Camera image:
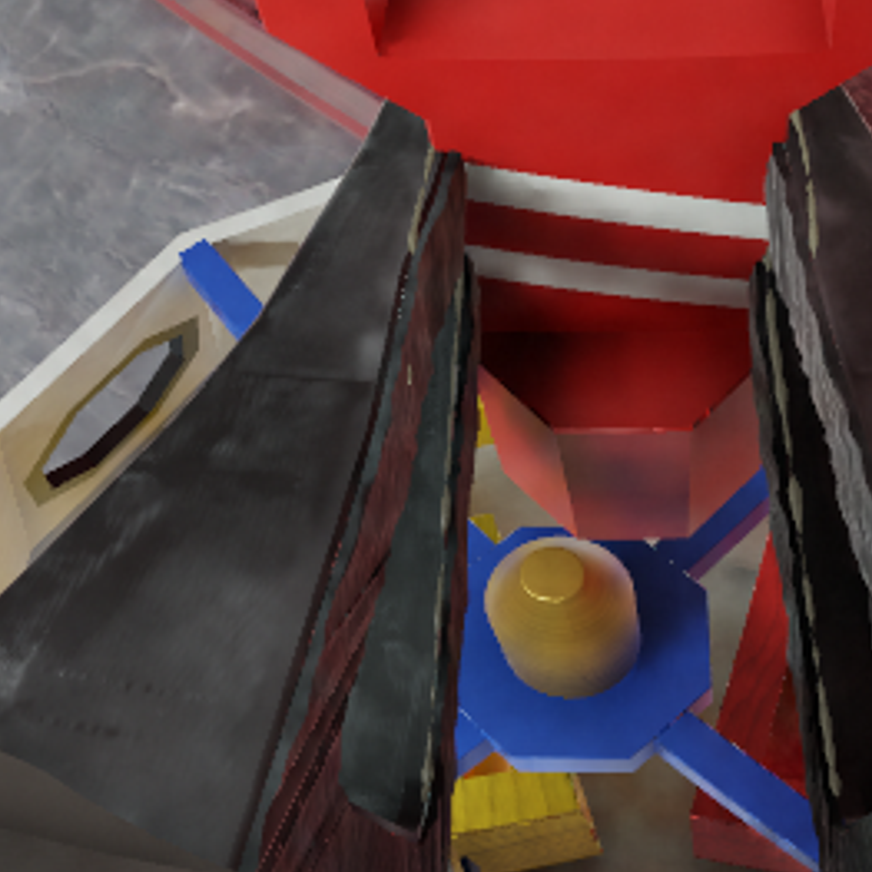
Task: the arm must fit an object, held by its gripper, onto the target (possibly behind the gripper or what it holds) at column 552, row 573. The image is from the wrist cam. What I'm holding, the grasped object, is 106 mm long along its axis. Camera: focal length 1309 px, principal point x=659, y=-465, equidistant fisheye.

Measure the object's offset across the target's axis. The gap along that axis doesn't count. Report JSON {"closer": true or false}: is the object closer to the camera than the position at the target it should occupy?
{"closer": false}
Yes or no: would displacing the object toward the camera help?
Yes
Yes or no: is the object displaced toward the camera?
No
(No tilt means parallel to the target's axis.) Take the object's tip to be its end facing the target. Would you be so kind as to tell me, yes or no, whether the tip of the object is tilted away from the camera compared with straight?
Yes
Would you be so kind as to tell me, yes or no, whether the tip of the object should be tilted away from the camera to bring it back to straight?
No
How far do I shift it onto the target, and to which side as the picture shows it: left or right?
11.0 mm to the left
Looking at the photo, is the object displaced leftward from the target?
No
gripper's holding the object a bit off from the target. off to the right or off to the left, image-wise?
to the right
